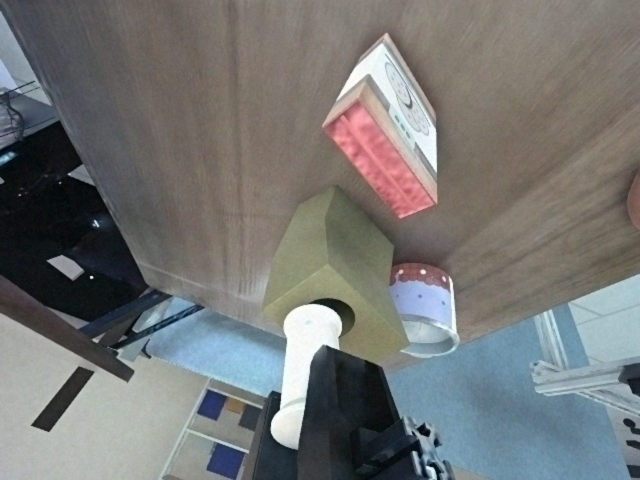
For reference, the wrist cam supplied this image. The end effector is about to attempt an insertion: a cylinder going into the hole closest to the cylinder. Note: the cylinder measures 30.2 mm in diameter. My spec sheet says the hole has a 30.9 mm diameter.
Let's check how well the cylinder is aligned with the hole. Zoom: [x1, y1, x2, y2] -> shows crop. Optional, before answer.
[230, 240, 390, 400]
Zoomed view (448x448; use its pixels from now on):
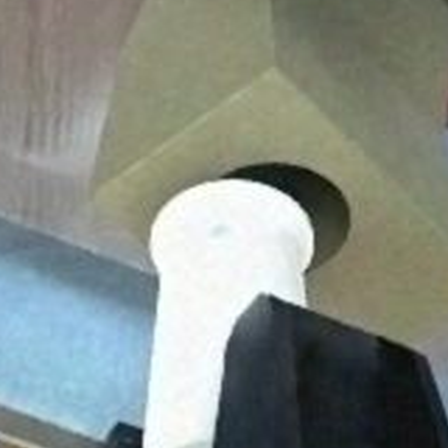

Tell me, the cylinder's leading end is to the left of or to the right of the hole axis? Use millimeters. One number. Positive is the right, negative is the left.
-7.5

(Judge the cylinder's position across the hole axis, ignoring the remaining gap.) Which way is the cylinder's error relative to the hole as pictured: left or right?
Left

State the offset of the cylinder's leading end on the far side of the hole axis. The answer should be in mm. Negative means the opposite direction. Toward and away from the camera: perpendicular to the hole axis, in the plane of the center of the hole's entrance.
-0.8
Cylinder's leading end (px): (232, 239)
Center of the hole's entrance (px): (271, 224)
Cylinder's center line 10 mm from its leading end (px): (232, 283)
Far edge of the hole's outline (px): (271, 280)
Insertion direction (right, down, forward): [-0.02, -0.48, 0.88]
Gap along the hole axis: 4.3 mm
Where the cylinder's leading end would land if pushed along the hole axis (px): (232, 222)
